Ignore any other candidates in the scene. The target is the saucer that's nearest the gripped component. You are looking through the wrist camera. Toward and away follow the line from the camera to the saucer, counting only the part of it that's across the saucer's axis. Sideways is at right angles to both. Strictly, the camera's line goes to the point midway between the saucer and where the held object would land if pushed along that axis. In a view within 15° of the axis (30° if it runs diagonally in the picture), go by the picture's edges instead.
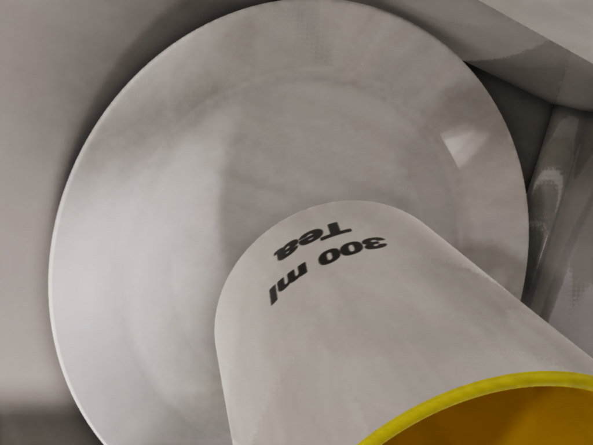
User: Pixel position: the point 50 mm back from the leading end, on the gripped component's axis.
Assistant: (397, 415)
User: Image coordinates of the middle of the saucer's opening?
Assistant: (330, 271)
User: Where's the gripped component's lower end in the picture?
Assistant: (339, 317)
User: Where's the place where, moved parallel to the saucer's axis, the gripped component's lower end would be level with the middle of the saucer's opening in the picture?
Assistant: (304, 295)
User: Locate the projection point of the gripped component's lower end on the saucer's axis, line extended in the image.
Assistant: (368, 289)
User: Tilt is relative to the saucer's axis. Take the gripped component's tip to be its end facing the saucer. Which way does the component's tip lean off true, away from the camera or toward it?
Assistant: Away
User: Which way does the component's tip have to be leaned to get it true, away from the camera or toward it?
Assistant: Toward
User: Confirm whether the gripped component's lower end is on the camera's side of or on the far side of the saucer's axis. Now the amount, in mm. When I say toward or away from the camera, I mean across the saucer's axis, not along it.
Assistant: camera's side, 4.4 mm
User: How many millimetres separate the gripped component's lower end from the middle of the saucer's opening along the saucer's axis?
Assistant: 26.6 mm
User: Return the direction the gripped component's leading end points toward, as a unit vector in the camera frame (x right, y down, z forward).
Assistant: [-0.22, -0.34, 0.92]
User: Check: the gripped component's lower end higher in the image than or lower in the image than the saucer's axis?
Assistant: lower
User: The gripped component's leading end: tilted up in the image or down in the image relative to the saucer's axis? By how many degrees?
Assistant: up, 14°
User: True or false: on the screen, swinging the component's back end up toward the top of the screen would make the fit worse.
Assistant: False
